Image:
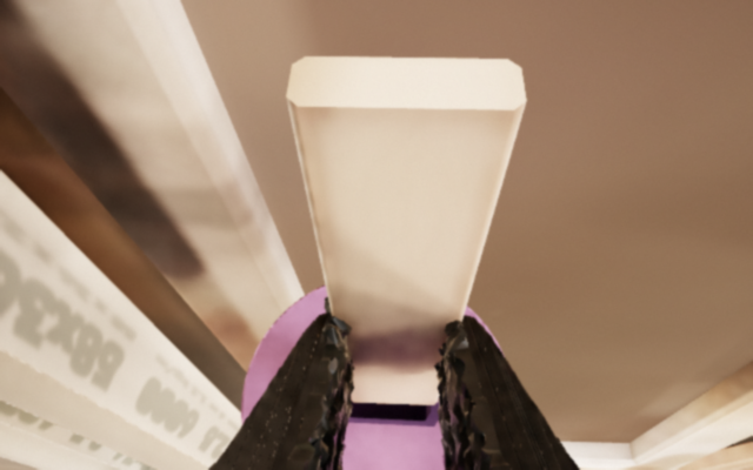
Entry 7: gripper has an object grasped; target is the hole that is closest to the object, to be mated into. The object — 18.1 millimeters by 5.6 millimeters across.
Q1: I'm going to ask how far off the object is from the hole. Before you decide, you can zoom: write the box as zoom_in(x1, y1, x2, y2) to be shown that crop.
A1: zoom_in(250, 190, 530, 470)
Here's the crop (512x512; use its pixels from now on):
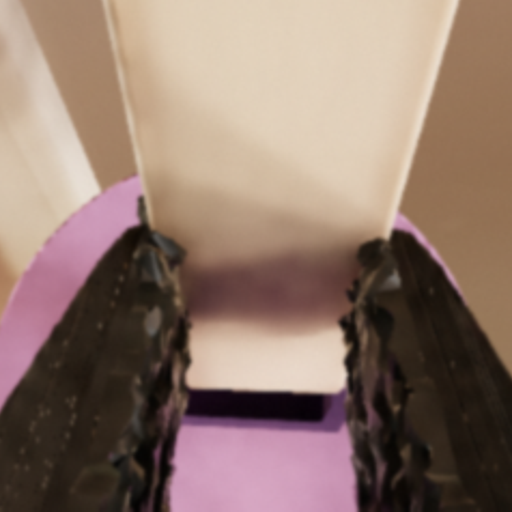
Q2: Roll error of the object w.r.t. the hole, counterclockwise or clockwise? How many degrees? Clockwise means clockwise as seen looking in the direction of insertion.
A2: counterclockwise, 1°
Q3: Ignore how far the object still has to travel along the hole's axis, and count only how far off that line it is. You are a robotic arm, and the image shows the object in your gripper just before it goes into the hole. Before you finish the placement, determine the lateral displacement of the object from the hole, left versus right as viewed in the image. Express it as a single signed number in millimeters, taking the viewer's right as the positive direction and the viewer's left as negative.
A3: +3.6 mm
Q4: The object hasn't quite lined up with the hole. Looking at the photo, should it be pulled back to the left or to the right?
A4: It should be pulled back to the left.
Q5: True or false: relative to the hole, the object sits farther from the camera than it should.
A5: False
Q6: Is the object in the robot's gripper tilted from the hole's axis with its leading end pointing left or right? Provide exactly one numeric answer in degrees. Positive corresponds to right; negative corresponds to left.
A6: -1
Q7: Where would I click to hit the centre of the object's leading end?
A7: (264, 365)
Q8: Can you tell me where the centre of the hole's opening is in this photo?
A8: (233, 369)
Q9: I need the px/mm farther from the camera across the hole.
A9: 8.2
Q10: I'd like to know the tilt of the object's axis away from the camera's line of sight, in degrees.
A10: 16°
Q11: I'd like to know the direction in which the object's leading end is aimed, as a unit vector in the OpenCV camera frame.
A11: [0.02, 0.54, 0.84]
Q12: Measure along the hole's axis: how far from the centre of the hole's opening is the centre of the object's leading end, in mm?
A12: 11.2 mm
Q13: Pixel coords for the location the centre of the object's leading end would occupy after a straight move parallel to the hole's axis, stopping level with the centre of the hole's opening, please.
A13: (264, 392)
